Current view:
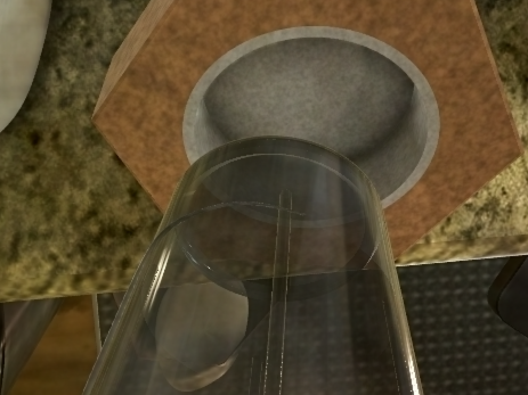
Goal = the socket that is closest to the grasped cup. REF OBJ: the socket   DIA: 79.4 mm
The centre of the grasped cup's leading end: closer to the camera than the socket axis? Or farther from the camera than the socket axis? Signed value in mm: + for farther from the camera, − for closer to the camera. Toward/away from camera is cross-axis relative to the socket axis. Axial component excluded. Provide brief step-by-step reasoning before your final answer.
Leading end at (276, 216), socket at (310, 137)
Gap along the axis ≈ 18.0 mm
Pushed straight in, it lands at (276, 181)
Its miss has a component of 42.6 px farther from the camera
Scale that way ≈ 2.18 px/mm
Offset = 42.6 / 2.18 = 19.5 mm
=> 19.5
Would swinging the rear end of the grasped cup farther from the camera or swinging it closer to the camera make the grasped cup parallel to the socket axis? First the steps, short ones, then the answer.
Leading end at (276, 216)
50 mm back along its center line: (265, 336)
If it were straight, that would be at (276, 342)
The difference has a component of 5.6 px closer to the camera
At about 2.17 px/mm, that's 5.6 / 2.17 = 2.6 mm
Its rear end leans asin(2.6 / 50) = 3° that way, so its leading end points farther from the camera
=> farther
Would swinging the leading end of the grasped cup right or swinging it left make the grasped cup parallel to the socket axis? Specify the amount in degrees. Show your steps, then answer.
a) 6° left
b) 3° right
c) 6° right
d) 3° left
Leading end at (276, 216)
50 mm back along its center line: (265, 336)
If it were straight, that would be at (276, 342)
The difference has a component of 10.2 px left
At about 3.54 px/mm, that's 10.2 / 3.54 = 2.9 mm
Its rear end leans asin(2.9 / 50) = 3° that way, so its leading end points right
=> d
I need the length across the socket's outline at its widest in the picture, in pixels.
234 px
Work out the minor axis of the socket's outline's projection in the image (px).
182 px
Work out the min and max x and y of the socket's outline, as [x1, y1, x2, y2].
[194, 37, 427, 220]
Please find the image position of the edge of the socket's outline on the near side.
(309, 37)
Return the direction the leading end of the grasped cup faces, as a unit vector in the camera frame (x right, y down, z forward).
[0.07, -0.56, 0.82]
